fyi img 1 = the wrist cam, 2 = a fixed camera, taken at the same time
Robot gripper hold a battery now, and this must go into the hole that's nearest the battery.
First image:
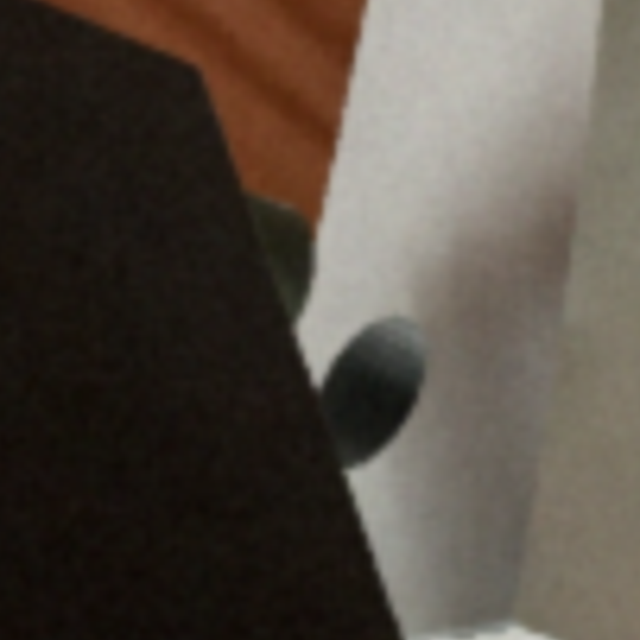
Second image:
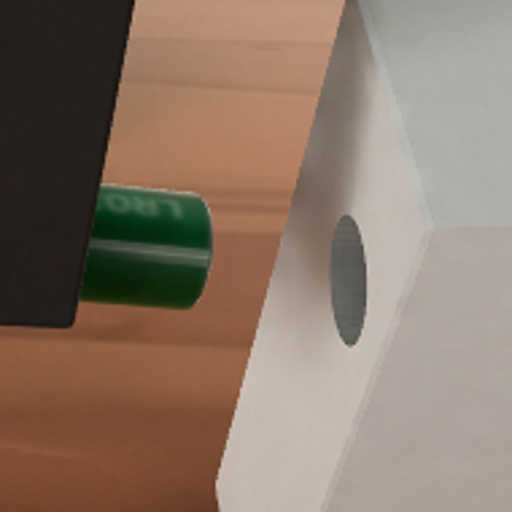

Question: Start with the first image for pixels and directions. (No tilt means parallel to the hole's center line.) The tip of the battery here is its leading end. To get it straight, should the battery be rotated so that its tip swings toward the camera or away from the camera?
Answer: Toward the camera
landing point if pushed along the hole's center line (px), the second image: (335, 248)
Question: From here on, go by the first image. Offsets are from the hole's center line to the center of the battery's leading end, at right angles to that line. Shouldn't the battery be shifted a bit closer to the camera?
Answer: No
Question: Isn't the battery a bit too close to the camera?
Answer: Yes
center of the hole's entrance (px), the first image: (366, 393)
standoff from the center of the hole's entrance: 12.8 mm
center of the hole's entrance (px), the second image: (347, 280)
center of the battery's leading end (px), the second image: (194, 252)
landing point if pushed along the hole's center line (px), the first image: (414, 364)
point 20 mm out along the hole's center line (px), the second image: (121, 287)
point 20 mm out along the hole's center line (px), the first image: (133, 269)
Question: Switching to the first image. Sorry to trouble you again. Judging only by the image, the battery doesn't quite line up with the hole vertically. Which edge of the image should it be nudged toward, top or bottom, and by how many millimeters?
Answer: Bottom, 3.2 mm
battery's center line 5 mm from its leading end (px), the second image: (140, 247)
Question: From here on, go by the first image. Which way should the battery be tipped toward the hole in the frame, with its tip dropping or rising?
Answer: dropping
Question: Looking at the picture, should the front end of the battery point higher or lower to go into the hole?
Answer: lower
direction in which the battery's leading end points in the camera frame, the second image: [0.94, 0.08, 0.32]
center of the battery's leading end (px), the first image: (268, 285)
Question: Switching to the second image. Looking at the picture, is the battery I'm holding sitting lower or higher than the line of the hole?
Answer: higher
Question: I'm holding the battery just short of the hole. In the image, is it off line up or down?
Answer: up
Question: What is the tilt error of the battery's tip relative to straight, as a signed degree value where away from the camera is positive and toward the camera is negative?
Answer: +8°
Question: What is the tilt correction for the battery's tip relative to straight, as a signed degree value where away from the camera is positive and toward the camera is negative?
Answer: -8°
